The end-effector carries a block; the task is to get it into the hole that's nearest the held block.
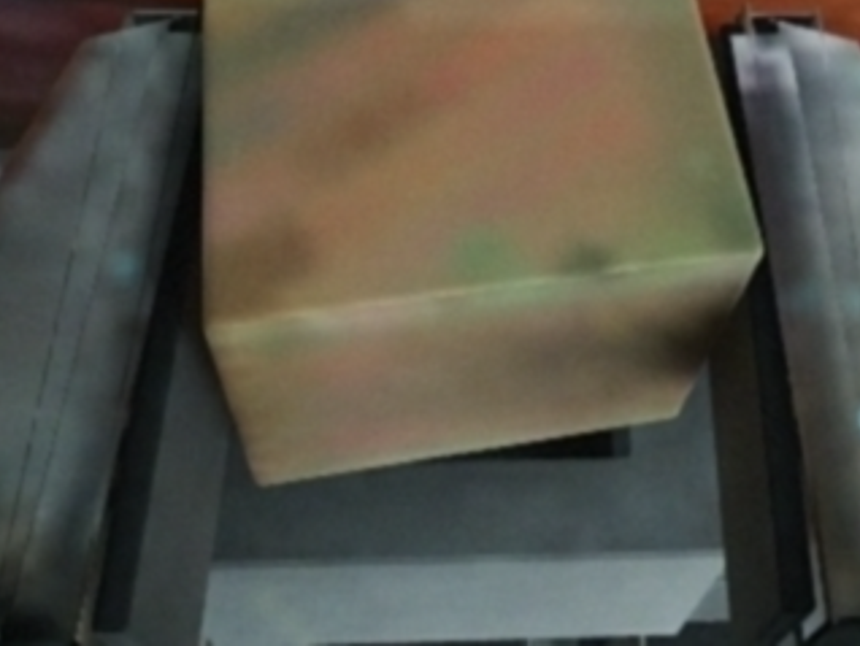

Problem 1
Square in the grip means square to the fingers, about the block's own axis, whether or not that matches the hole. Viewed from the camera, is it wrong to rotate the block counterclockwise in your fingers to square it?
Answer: Yes

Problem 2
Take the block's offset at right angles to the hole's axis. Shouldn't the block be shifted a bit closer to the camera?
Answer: No

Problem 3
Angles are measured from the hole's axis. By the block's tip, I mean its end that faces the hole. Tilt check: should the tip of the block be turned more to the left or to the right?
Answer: right

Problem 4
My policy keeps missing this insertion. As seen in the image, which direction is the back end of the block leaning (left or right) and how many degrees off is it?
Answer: Right, 2 degrees

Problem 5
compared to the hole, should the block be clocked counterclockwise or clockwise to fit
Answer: clockwise

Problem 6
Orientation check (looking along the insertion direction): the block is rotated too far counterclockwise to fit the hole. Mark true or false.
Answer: True

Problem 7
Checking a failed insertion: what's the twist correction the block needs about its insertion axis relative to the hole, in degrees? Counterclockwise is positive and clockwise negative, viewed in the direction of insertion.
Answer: -9°

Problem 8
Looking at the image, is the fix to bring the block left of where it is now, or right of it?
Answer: The fix is to bring it right.

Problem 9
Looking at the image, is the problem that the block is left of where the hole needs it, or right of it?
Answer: It's left of it.

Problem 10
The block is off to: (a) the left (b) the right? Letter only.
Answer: a
